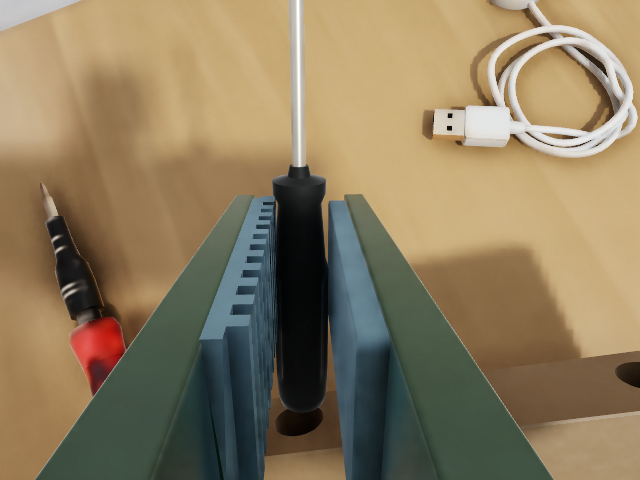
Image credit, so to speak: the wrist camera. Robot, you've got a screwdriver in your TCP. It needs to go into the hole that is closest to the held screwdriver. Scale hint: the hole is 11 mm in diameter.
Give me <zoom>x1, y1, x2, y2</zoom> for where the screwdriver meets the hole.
<zoom>170, 210, 440, 480</zoom>
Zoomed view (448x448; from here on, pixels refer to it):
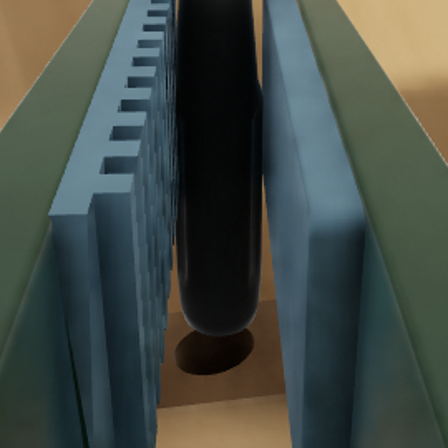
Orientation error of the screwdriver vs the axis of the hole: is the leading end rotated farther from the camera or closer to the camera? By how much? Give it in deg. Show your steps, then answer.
If it were straight, the screwdriver would be seen about 58° from end-on
It's seen about 48° from end-on
Its tail end leans 58 - 48 = 10° closer to the camera, so its leading end points farther from the camera
Answer: 10 degrees farther
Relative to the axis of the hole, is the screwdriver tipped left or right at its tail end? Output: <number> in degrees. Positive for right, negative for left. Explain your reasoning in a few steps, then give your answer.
Leading end at [220, 315]
30 mm back along its center line: [216, 103]
If it were straight, that would be at [175, 92]
The difference has a component of 36.4 px right
At about 8.73 px/mm, that's 36.4 / 8.73 = 4.2 mm
Its tail end leans asin(4.2 / 30) = 8° that way, so its leading end points left
Answer: 8
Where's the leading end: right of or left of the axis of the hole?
right
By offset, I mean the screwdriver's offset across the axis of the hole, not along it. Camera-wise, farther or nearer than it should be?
Nearer
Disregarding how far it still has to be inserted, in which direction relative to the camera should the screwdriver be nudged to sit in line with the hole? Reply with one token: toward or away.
away
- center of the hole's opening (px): [213, 347]
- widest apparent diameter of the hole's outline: 82 px
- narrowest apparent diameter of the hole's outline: 49 px
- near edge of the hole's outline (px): [218, 373]
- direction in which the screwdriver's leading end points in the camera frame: [0.00, 0.93, 0.38]
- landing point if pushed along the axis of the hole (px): [230, 365]
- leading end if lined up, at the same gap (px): [204, 299]
